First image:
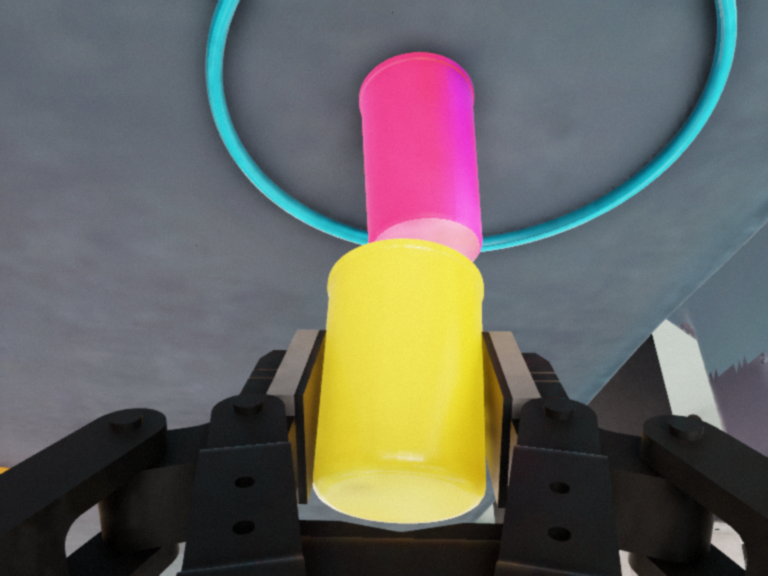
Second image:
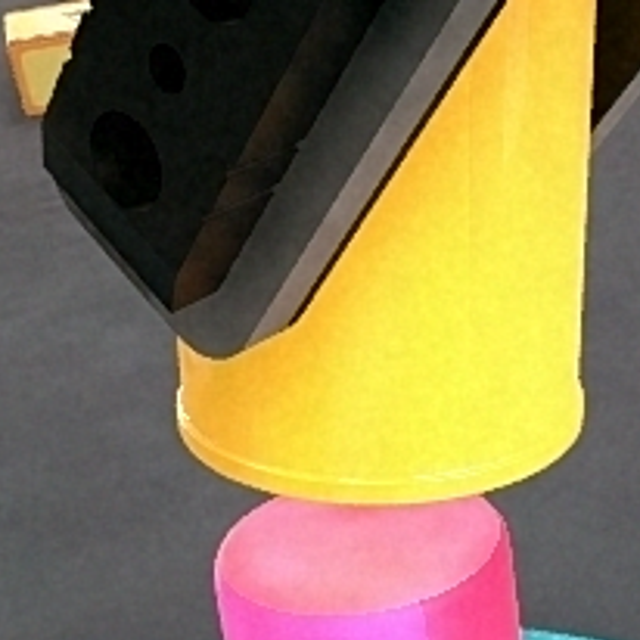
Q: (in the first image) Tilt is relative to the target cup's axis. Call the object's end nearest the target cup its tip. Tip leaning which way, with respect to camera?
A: Away from the camera.
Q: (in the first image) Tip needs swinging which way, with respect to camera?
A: Toward the camera.
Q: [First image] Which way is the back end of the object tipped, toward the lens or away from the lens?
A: Toward the lens
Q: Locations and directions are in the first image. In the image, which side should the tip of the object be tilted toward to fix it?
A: Left
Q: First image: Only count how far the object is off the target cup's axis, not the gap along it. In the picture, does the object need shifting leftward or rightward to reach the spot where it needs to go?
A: It needs shifting rightward.
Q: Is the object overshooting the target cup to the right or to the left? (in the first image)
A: left
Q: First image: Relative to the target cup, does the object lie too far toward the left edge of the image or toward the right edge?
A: It lies too far toward the left edge.
